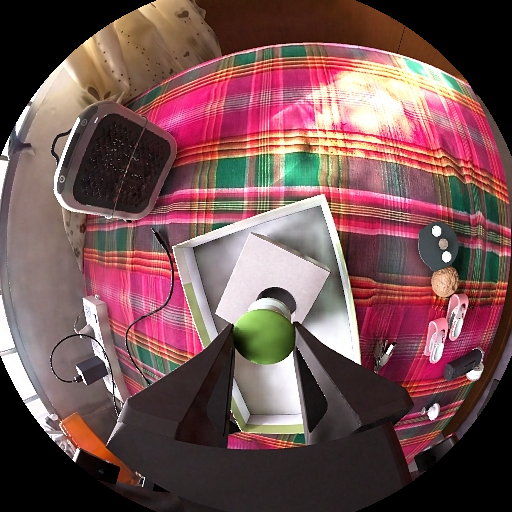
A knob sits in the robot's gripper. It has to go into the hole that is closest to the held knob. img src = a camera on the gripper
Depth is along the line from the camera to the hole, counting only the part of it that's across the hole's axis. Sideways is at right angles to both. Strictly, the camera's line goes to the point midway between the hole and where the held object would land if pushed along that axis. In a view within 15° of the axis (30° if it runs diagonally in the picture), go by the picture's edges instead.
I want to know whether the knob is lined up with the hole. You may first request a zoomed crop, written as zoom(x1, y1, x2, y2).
zoom(220, 270, 320, 370)
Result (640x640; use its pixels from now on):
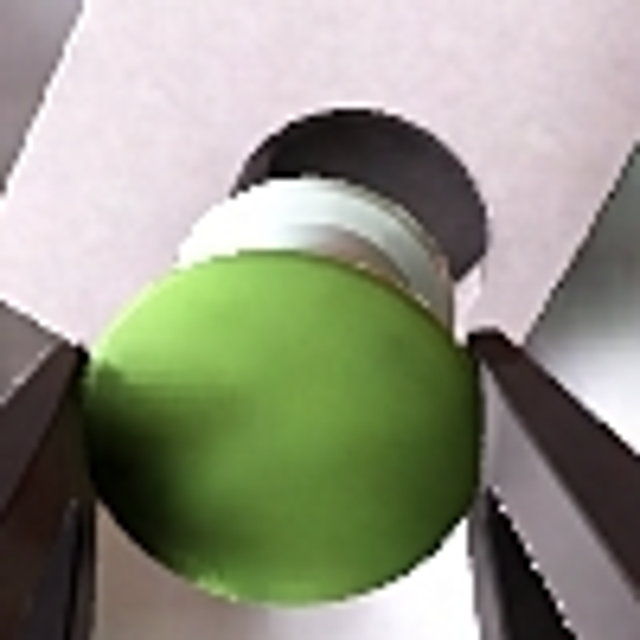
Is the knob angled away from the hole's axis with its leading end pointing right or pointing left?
Left
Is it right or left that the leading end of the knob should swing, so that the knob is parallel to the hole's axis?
Right
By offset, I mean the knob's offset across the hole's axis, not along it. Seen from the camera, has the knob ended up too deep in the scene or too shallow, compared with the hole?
Too deep
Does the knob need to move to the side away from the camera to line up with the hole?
No
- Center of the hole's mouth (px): (354, 239)
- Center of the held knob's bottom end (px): (311, 311)
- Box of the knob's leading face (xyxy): [170, 175, 455, 435]
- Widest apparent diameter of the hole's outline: 268 px
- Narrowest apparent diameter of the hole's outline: 250 px
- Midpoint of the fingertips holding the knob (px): (277, 388)
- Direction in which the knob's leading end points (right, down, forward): [0.15, -0.07, 0.99]
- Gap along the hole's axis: 19 mm
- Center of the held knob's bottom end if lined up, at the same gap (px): (321, 294)
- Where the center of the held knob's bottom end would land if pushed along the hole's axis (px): (346, 254)
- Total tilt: 8°
